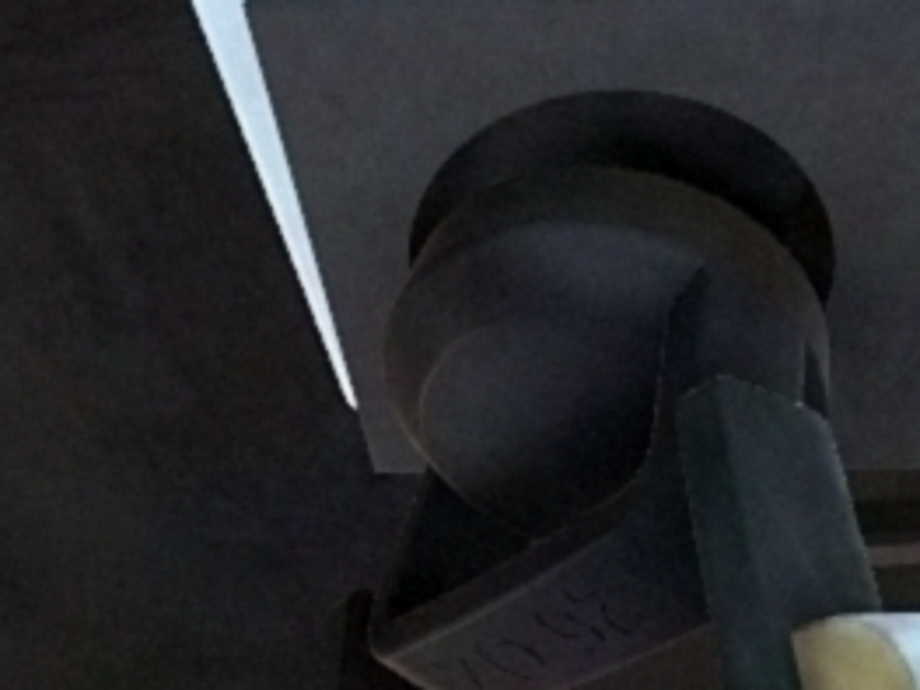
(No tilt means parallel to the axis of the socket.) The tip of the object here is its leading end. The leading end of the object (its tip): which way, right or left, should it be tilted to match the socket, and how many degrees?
Left, 8°
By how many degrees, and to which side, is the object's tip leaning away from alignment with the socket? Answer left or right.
8 degrees, right
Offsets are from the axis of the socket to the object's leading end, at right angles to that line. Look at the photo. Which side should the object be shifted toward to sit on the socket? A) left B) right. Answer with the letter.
B
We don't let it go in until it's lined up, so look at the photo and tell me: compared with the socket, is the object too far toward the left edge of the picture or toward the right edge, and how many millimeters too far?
Toward the left edge, 1.0 mm
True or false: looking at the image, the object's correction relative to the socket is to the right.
True
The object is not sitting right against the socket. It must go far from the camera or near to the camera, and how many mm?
Near to the camera, by 5.9 mm.
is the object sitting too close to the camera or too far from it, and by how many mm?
too far from the camera, 5.9 mm
